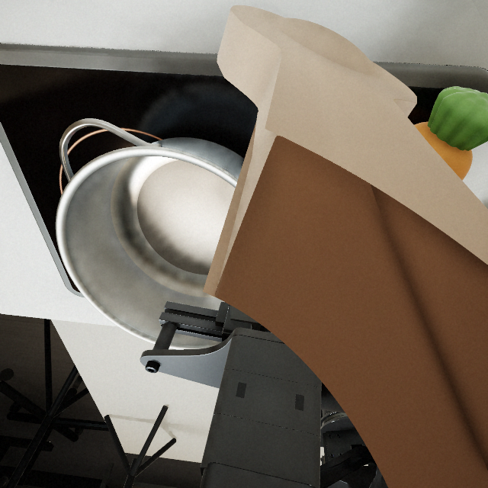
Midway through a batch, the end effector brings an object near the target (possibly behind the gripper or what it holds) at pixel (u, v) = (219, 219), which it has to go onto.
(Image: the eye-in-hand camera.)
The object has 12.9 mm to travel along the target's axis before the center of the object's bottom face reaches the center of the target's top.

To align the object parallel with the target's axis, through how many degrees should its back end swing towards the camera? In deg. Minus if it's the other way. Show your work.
Leading end at (198, 222)
50 mm back along its center line: (169, 265)
If it were straight, that would be at (177, 275)
The difference has a component of 6.6 px towards the camera
At about 1.34 px/mm, that's 6.6 / 1.34 = 4.9 mm
Its back end leans asin(4.9 / 50) = 6° that way, so its leading end points away from the camera
Final answer: -6
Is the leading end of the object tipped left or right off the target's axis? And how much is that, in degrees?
6° right
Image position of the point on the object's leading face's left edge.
(126, 193)
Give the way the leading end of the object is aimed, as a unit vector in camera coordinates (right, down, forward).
[0.17, -0.50, 0.85]
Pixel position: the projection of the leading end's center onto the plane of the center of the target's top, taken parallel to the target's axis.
(202, 211)
